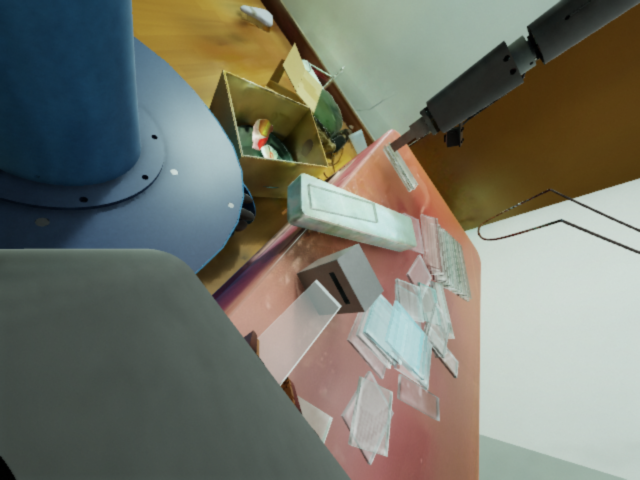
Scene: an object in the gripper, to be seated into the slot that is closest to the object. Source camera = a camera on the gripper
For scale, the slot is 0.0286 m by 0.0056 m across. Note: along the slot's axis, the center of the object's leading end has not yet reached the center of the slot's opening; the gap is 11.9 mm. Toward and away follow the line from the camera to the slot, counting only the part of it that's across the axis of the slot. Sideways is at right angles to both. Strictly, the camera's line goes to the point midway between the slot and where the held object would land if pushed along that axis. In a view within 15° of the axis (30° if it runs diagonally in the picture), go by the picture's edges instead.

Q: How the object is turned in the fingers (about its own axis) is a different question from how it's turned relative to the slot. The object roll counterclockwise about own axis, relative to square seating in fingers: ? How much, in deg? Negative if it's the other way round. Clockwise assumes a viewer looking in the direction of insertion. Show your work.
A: Across its leading end, its midline runs from [315, 280] to [340, 306]
Square in the fingers, that would run from [318, 279] to [337, 307]
So it's rolled about 16° counterclockwise
Answer: 16

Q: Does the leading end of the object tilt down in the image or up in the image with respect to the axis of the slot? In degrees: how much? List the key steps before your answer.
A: Leading end at [327, 293]
50 mm back along its center line: [282, 345]
If it were straight, that would be at [277, 337]
The difference has a component of 9.1 px down in the image
At about 1.7 px/mm, that's 9.1 / 1.7 = 5.4 mm
Its back end leans asin(5.4 / 50) = 6° that way, so its leading end points up in the image
Answer: up, 6 deg

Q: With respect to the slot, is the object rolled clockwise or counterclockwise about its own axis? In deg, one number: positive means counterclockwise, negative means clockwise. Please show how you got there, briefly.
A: Across its leading end, its midline runs from [315, 280] to [340, 306]
Matched to the slot, that would run from [318, 279] to [337, 307]
So it's rolled about 16° counterclockwise
Answer: 16
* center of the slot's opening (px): [339, 288]
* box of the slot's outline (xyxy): [328, 271, 350, 304]
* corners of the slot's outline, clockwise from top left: [328, 273], [333, 271], [350, 303], [345, 304]
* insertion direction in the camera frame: [0.64, -0.37, 0.67]
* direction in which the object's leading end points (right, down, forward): [0.58, -0.46, 0.68]
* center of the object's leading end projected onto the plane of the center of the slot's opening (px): [337, 285]
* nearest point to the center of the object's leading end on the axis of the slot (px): [330, 296]
